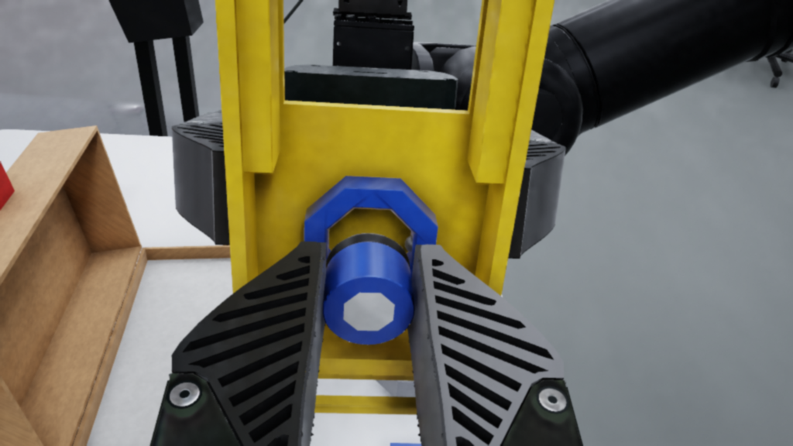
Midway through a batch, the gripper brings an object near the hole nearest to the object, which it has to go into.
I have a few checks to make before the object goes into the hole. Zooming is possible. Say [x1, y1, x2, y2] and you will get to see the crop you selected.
[240, 170, 420, 350]
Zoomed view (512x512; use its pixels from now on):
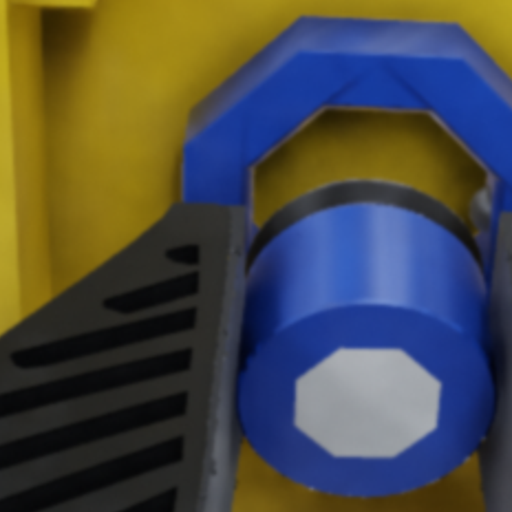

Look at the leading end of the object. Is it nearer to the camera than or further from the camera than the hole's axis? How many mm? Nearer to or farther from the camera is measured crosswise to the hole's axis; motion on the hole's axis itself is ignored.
further, 0.3 mm

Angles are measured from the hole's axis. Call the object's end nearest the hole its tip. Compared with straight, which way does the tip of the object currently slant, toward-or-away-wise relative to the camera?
Toward the camera

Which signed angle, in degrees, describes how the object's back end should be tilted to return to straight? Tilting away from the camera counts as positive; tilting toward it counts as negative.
-6°
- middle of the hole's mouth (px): (369, 223)
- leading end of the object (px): (363, 263)
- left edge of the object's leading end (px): (250, 266)
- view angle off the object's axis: 37 deg
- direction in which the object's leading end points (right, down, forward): [-0.05, -0.55, 0.83]
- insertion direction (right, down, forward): [-0.05, -0.47, 0.88]
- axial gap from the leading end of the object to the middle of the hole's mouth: 6.8 mm
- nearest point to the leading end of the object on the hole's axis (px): (370, 260)
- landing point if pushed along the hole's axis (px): (362, 226)
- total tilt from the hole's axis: 6 deg
